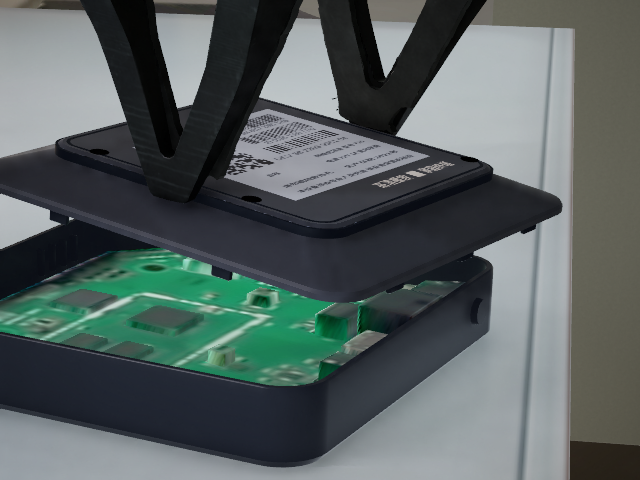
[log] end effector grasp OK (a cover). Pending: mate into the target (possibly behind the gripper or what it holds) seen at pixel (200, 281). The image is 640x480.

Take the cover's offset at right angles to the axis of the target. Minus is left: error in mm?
17.0 mm

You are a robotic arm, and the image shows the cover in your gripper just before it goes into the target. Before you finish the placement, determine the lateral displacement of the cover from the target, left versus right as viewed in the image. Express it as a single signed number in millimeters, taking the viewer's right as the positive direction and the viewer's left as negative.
+17.0 mm

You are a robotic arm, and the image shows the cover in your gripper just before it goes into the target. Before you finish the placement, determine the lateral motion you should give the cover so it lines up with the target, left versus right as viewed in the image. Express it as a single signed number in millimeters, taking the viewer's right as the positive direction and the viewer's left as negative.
-17.0 mm

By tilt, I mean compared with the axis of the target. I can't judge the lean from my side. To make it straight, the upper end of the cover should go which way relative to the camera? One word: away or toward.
away

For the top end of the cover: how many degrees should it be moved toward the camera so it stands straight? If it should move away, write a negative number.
-2.7°

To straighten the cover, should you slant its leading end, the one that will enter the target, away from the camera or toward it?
toward

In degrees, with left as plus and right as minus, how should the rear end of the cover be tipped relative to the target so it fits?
+4.9°

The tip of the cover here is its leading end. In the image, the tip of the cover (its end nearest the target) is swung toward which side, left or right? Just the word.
left

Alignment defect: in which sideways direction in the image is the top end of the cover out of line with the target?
Right

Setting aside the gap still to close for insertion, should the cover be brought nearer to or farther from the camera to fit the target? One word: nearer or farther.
nearer

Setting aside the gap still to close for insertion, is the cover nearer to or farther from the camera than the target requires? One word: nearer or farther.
farther
